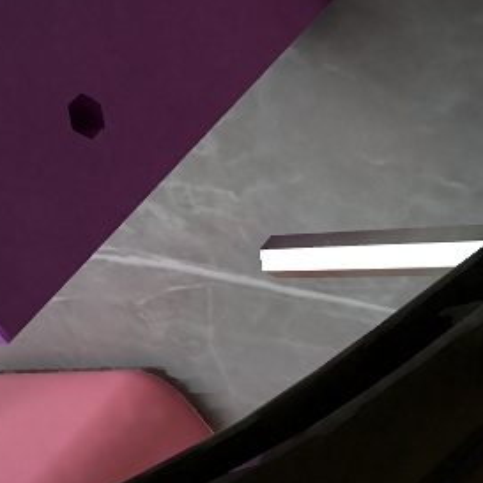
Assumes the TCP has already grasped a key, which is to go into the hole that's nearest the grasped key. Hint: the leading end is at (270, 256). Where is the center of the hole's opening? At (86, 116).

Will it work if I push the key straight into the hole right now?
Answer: No. Shift the key 18.7 mm toward the top of the picture and 6.4 mm away from the viewer. Then slide it straight in.

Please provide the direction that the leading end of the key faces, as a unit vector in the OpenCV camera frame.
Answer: [-0.75, 0.01, 0.66]

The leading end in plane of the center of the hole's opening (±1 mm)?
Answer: no

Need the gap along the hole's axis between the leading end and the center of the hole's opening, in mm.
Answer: 36.2

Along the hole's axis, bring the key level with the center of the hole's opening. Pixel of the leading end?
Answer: (67, 264)
